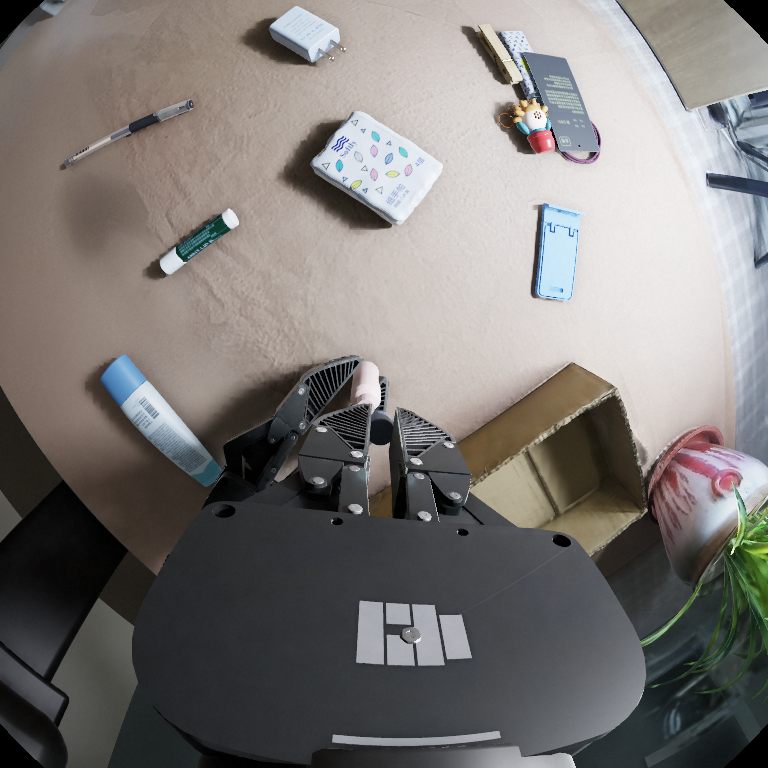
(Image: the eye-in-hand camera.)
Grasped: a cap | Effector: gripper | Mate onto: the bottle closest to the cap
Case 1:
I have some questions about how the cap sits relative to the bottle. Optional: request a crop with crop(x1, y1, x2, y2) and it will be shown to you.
crop(330, 370, 430, 470)
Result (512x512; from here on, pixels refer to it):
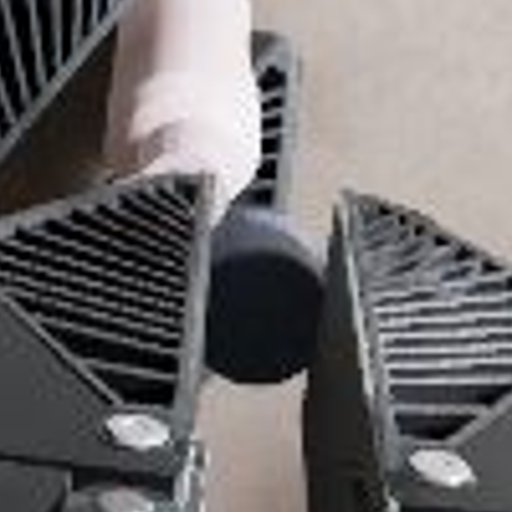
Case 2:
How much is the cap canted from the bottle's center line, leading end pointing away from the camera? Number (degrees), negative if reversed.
7
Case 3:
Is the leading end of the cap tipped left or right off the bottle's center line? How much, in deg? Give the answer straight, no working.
1° right
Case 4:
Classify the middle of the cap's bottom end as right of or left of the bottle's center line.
right
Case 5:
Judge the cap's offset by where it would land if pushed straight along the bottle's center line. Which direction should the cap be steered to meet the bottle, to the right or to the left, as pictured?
It should be steered to the left.
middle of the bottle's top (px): (181, 196)
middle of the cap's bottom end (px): (256, 274)
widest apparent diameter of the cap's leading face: 137 px
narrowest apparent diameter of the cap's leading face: 129 px
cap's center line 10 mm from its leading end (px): (257, 305)
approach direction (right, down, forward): [-0.04, -0.34, 0.94]
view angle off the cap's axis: 19°
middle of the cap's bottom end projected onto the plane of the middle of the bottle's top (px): (250, 180)
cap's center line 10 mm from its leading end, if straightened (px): (259, 316)
